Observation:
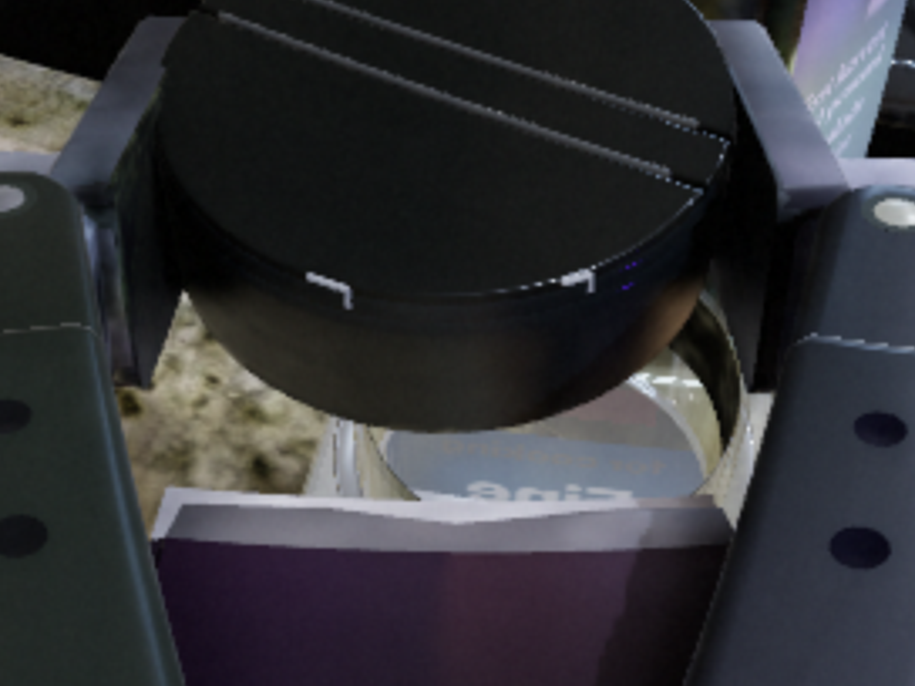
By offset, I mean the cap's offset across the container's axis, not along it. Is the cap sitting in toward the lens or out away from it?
in
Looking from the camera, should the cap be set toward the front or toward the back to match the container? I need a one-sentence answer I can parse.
It should be set toward the back.
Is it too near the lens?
Yes
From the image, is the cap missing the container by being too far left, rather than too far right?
Yes
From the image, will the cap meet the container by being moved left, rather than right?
No
